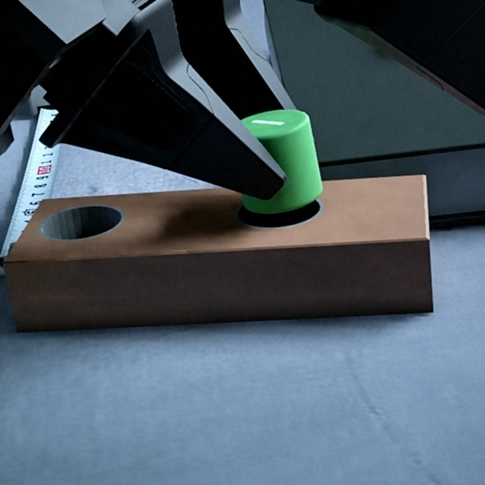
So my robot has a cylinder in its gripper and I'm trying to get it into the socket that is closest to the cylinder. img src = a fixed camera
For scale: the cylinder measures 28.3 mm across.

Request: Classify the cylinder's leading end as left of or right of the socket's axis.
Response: right
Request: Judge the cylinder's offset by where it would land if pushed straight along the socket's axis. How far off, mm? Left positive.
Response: -2.0 mm
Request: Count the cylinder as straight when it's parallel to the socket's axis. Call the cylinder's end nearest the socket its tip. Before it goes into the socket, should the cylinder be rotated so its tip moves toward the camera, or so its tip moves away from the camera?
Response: It should be rotated so its tip moves away from the camera.
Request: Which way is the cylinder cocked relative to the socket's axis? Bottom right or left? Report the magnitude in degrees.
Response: right, 5 degrees
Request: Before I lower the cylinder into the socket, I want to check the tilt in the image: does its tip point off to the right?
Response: Yes
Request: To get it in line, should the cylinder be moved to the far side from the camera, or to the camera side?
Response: To the camera side, 2.3 mm.
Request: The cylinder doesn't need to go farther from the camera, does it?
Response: No, it doesn't.
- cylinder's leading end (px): (283, 198)
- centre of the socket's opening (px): (278, 210)
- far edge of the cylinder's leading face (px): (281, 184)
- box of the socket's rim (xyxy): [237, 194, 320, 227]
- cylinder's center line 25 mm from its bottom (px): (269, 132)
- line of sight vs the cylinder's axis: 69 degrees
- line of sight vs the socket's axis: 67 degrees
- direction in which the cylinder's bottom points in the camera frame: [0.20, 0.90, 0.38]
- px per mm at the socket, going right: 2.9
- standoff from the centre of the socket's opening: 3.3 mm
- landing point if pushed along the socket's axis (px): (284, 207)
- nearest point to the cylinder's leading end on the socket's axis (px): (277, 201)
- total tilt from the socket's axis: 5 degrees
